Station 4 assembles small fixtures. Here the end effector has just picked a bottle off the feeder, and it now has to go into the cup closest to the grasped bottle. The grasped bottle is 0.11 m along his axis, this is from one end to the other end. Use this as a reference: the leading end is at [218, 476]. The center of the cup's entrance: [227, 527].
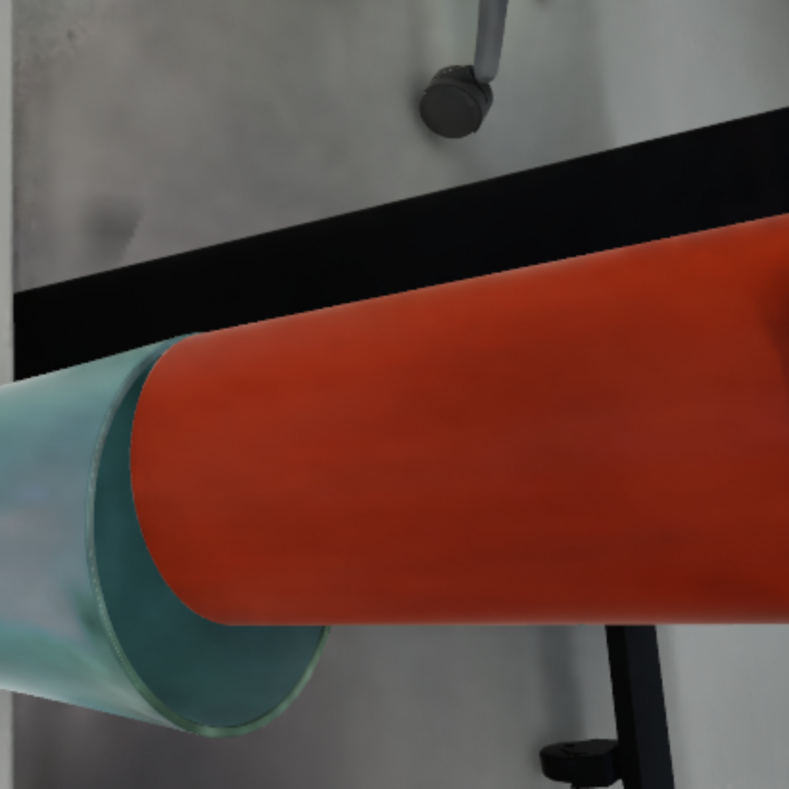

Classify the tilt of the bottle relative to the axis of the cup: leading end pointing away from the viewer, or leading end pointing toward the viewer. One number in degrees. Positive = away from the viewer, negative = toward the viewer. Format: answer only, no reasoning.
-4
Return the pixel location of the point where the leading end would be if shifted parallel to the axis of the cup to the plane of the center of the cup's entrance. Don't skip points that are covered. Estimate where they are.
[210, 476]
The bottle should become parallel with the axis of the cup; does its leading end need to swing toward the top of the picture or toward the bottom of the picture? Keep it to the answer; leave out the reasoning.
Up
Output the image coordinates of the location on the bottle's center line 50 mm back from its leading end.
[651, 430]
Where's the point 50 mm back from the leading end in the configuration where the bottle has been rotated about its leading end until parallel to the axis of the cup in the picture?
[640, 446]
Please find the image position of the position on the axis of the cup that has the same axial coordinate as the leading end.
[235, 526]
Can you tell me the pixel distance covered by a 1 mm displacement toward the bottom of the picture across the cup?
8.5
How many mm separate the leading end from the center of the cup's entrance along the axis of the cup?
1 mm
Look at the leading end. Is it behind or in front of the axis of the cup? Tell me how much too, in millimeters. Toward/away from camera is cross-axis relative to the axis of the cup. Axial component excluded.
In front, 2 mm
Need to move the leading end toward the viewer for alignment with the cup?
No
